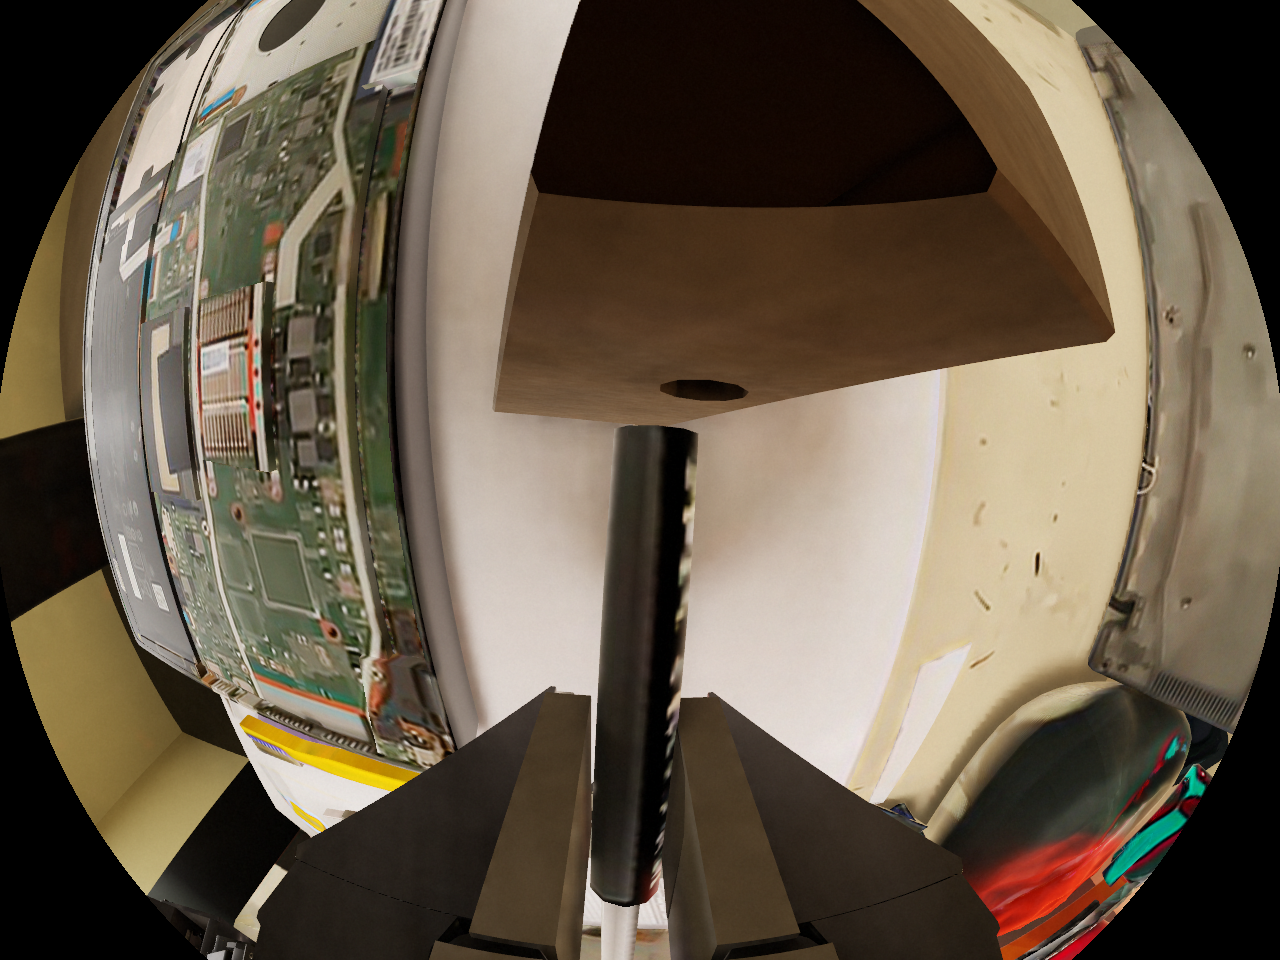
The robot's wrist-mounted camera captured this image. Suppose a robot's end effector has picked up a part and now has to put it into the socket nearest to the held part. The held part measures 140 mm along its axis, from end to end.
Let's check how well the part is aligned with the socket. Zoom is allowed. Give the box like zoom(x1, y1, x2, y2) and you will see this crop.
zoom(350, 300, 880, 830)
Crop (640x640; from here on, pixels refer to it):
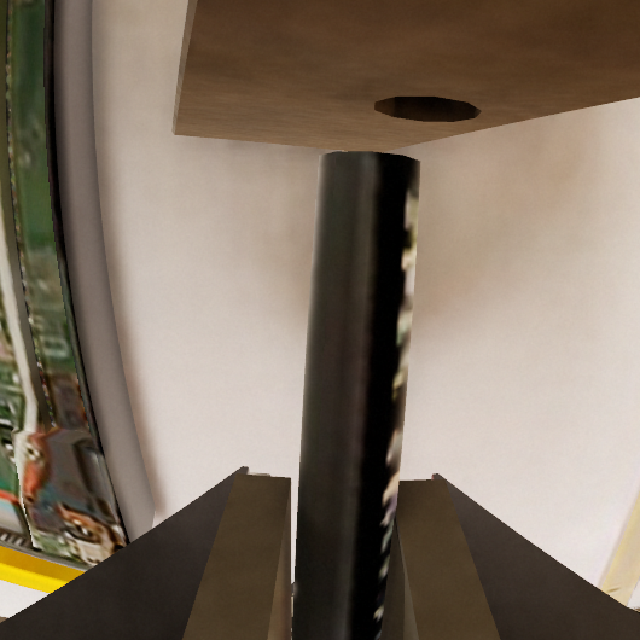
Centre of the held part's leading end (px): [371, 157]
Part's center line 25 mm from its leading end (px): [355, 416]
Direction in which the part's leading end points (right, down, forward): [0.06, -1.00, -0.02]
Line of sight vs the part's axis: 84.5 deg
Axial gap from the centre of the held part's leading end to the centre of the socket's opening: 5 mm
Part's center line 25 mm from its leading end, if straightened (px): [354, 418]
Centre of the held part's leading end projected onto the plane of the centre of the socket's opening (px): [374, 106]
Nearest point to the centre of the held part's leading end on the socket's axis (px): [425, 161]
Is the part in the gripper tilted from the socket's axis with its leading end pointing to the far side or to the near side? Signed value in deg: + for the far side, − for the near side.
-0.9
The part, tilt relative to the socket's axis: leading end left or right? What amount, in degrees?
0.1 deg left
